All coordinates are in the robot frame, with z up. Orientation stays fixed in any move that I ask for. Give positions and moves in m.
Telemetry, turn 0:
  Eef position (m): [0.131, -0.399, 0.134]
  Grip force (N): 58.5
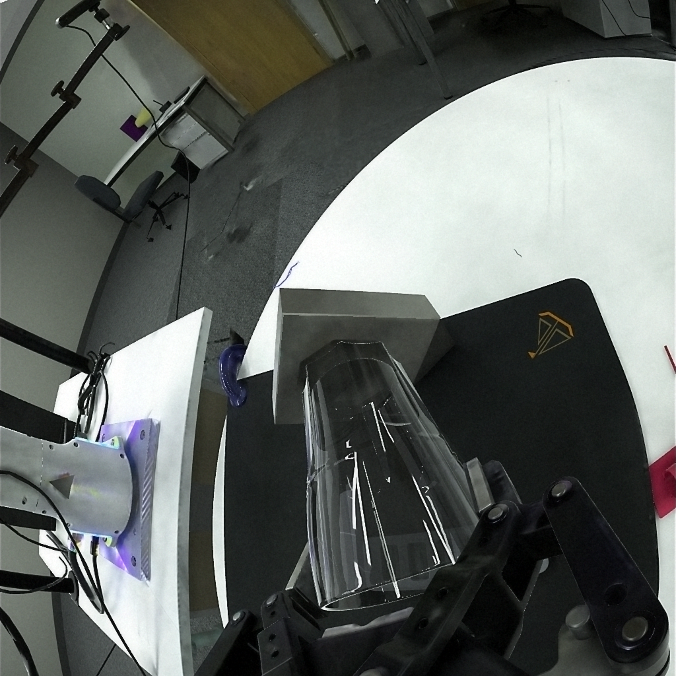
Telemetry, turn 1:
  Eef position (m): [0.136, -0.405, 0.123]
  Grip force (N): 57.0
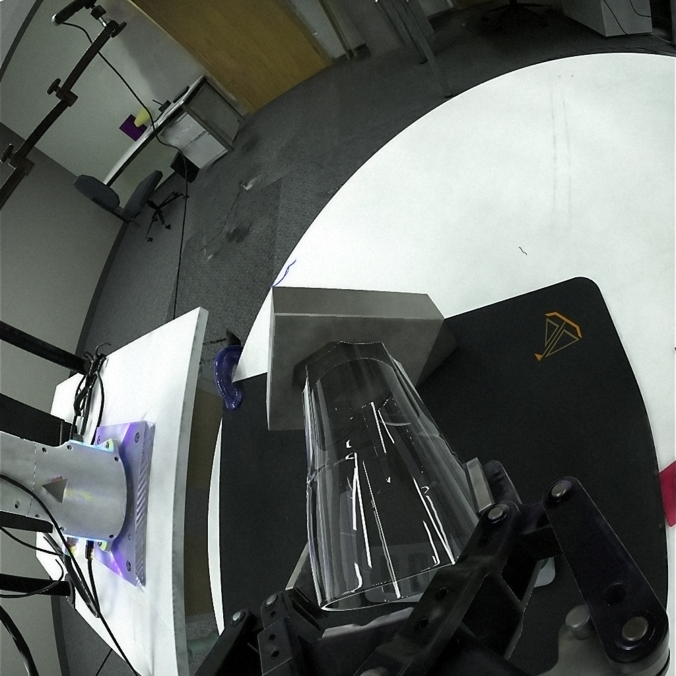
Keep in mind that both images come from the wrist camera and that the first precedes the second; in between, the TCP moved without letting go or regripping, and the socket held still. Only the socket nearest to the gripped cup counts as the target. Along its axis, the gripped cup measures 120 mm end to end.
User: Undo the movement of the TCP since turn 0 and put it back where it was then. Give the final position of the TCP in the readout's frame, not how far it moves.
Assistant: [0.131, -0.399, 0.134]
